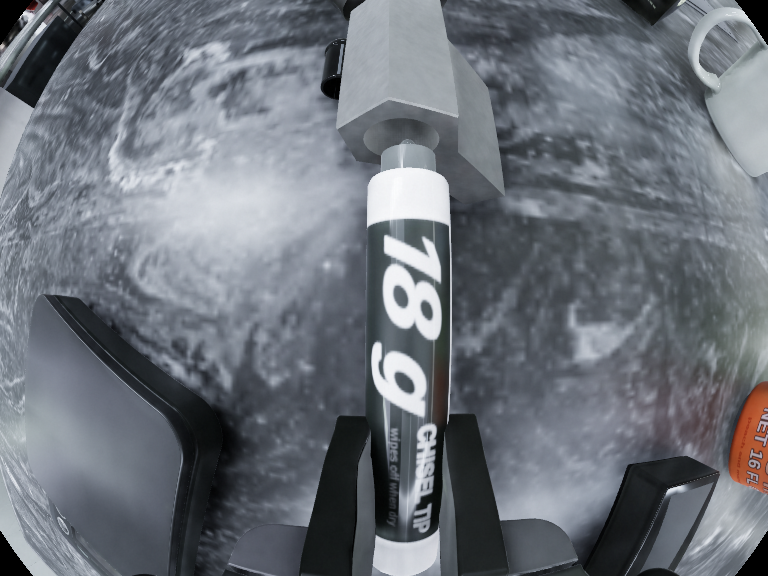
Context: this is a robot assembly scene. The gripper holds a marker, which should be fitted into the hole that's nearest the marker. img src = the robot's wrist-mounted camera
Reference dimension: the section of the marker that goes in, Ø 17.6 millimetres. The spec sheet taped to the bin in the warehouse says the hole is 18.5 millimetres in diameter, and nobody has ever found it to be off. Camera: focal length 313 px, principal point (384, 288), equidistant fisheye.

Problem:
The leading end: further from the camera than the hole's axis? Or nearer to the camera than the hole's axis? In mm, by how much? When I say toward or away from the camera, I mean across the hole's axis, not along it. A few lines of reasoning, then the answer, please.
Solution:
Leading end at (407, 140), hole at (401, 140)
Gap along the axis ≈ 2.6 mm
Pushed straight in, it lands at (407, 131)
Its miss has a component of 8.9 px nearer to the camera
Scale that way ≈ 2.27 px/mm
Offset = 8.9 / 2.27 = 3.9 mm
Final answer: Nearer, 3.9 mm

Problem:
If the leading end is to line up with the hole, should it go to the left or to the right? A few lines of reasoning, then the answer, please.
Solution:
Leading end at (407, 140), hole at (401, 140)
Gap along the axis ≈ 2.6 mm
Pushed straight in, it lands at (407, 131)
Its miss has a component of 6.3 px to the right
Scale that way ≈ 4.18 px/mm
Offset = 6.3 / 4.18 = 1.5 mm
Final answer: Left

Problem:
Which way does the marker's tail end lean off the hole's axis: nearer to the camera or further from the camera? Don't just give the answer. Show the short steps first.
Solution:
If it were straight, the marker would be seen about 56° from end-on
It's seen about 59° from end-on
Its tail end leans 59 - 56 = 3° further from the camera, so its leading end points nearer to the camera
Final answer: Further

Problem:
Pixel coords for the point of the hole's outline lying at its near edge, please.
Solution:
(400, 118)

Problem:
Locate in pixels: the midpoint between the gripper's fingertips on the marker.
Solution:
(405, 447)

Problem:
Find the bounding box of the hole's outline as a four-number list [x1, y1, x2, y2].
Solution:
[363, 118, 439, 158]

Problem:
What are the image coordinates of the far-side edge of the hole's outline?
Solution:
(401, 158)

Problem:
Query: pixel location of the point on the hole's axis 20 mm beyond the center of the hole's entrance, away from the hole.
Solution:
(401, 215)

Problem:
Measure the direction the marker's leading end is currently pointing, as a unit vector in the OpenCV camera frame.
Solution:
[0.01, -1.00, 0.06]

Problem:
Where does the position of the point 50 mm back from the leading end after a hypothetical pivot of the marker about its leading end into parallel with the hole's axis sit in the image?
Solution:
(407, 367)

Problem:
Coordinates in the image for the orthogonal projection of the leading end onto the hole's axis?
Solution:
(401, 149)
